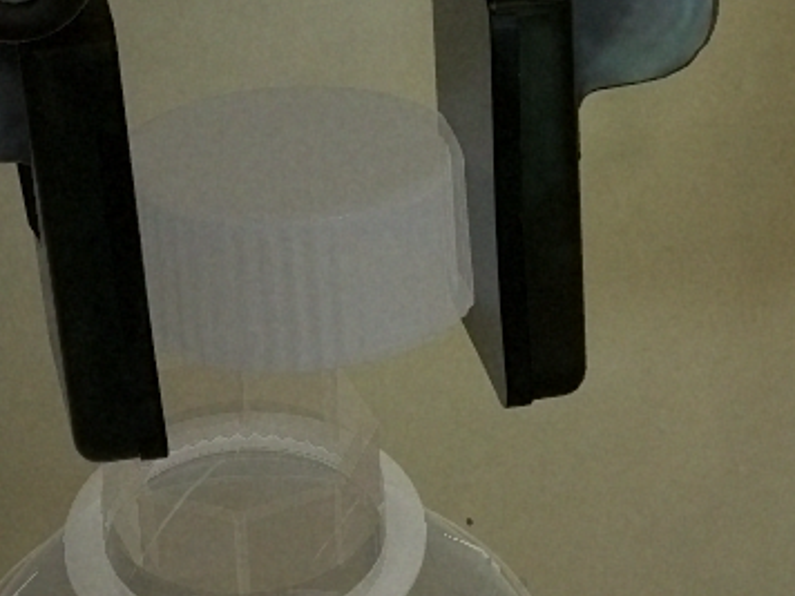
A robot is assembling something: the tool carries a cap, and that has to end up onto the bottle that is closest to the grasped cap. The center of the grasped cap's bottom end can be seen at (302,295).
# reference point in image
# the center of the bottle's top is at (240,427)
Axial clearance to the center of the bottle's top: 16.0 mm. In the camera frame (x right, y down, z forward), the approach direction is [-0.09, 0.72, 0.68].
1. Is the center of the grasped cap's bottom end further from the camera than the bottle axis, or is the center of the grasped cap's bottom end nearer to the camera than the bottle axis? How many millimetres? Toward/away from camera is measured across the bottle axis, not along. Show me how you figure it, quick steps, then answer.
Leading end at (302,295), bottle at (240,427)
Gap along the axis ≈ 16.0 mm
Pushed straight on, it lands at (307,437)
Its miss has a component of 12.9 px nearer to the camera
Scale that way ≈ 7.77 px/mm
Offset = 12.9 / 7.77 = 1.7 mm
=> 1.7 mm nearer
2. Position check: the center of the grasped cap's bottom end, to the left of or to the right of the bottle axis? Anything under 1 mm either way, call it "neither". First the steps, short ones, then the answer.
Leading end at (302,295), bottle at (240,427)
Gap along the axis ≈ 16.0 mm
Pushed straight on, it lands at (307,437)
Its miss has a component of 67.3 px to the right
Scale that way ≈ 11.7 px/mm
Offset = 67.3 / 11.7 = 5.8 mm
=> right
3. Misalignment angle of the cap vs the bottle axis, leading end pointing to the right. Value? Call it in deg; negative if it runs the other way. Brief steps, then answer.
Leading end at (302,295)
10 mm back along its center line: (292,184)
If it were straight, that would be at (298,200)
The difference has a component of 4.0 px to the left
At about 12.49 px/mm, that's 4.0 / 12.49 = 0.3 mm
Its top leans asin(0.3 / 10) = 2° that way, so its leading end points to the right
=> 2
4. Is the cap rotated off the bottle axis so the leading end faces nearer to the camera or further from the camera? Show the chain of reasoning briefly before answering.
If it were straight, the cap would be seen about 50° from end-on
It's seen about 65° from end-on
Its top leans 65 - 50 = 15° further from the camera, so its leading end points nearer to the camera
=> nearer
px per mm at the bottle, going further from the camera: 7.8
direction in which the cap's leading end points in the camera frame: [-0.01, 0.87, 0.49]
